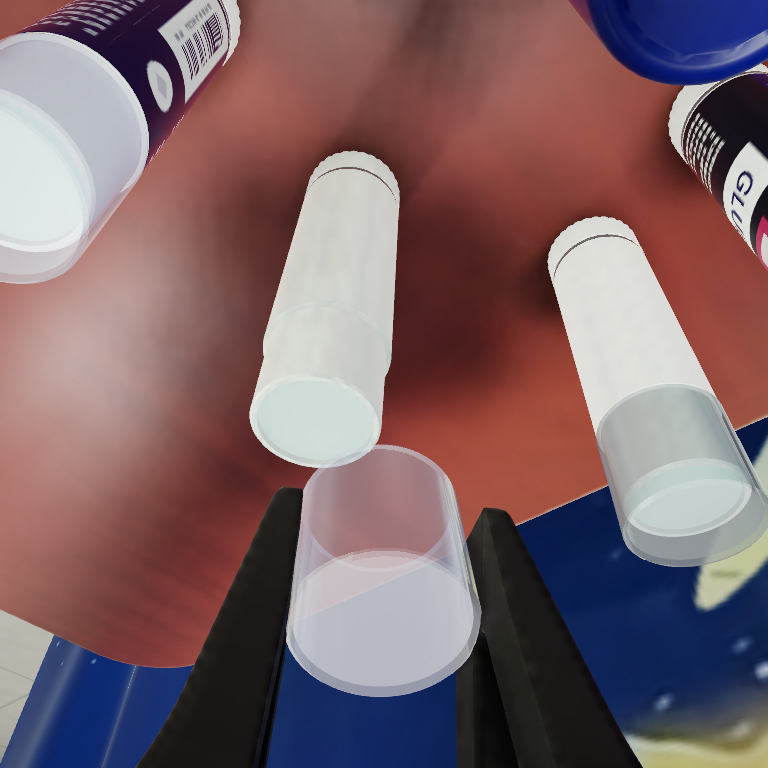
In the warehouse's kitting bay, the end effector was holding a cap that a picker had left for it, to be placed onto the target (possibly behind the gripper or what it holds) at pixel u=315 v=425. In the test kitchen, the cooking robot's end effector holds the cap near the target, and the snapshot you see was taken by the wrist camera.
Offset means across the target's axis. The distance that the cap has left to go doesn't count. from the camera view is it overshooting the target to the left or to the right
to the right
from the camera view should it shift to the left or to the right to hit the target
to the left
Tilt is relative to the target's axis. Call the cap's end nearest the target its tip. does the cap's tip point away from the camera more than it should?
yes
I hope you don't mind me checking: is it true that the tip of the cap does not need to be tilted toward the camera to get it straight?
No
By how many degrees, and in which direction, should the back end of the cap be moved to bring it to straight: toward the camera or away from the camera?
16°, away from the camera
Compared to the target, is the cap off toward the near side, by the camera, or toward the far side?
Toward the far side, 4.3 mm.
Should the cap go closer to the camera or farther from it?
Closer
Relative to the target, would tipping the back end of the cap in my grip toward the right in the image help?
No
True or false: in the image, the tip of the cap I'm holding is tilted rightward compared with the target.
False
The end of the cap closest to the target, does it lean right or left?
It leans left.
